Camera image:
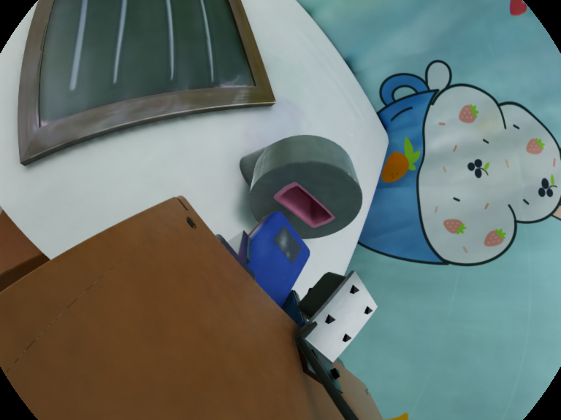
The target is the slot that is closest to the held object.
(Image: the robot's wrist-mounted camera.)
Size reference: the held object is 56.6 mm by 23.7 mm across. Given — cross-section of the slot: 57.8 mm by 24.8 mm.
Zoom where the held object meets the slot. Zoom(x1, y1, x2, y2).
zoom(160, 130, 340, 310)
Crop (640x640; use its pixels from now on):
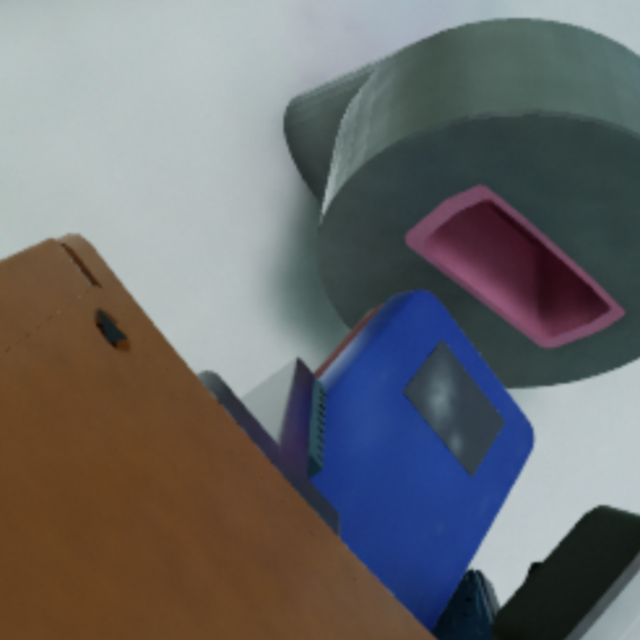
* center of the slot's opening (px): [520, 277]
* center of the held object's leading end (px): [458, 367]
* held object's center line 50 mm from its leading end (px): [364, 501]
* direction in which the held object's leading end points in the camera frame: [0.45, -0.55, 0.71]
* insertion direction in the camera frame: [0.04, -0.75, 0.66]
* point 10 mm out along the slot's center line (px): [521, 305]
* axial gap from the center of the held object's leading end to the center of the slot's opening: 18.3 mm
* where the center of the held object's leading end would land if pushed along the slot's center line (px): [459, 314]
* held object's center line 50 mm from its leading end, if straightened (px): [454, 540]
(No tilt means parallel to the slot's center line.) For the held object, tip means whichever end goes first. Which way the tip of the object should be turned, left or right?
It should be turned to the left.
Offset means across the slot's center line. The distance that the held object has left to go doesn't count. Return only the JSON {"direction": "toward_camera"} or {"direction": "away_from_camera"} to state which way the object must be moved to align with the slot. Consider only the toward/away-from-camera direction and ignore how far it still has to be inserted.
{"direction": "toward_camera"}
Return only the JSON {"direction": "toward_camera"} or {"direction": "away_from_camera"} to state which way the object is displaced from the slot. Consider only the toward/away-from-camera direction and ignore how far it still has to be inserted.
{"direction": "away_from_camera"}
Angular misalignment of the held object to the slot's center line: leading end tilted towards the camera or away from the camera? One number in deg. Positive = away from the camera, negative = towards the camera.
12.7
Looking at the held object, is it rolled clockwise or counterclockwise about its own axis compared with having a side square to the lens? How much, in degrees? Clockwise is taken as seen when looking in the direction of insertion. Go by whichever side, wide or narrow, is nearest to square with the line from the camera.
clockwise, 26.4 deg
